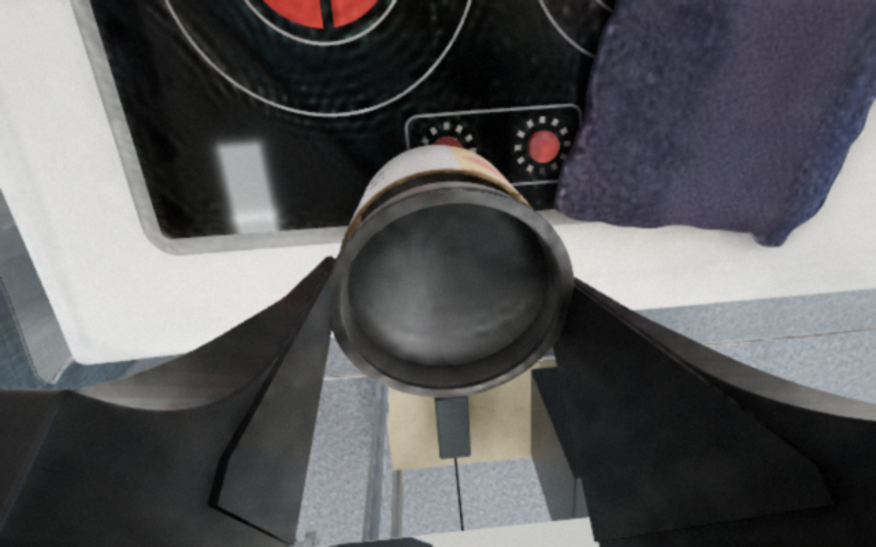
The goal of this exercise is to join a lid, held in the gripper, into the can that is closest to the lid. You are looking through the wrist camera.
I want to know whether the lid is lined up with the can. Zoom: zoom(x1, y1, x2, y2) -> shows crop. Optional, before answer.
zoom(310, 80, 640, 410)
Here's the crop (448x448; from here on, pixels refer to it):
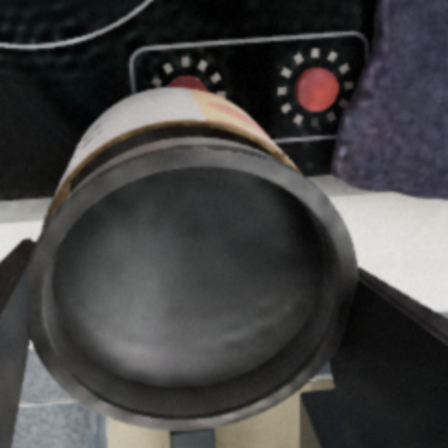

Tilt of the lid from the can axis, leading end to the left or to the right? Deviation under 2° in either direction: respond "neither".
neither

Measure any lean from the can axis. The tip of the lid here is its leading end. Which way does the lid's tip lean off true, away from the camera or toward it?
Toward

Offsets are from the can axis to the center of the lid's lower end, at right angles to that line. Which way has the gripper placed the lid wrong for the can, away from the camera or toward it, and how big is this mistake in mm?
Toward the camera, 0.9 mm.

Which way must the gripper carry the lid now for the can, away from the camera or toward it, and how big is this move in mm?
Away from the camera, 0.9 mm.
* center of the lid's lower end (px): (187, 274)
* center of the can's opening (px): (184, 265)
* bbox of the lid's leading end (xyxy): [41, 135, 328, 385]
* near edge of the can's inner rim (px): (159, 126)
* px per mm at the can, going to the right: 4.5
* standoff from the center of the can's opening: 7.1 mm
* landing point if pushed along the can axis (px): (185, 261)
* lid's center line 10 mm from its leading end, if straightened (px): (191, 295)
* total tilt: 7°
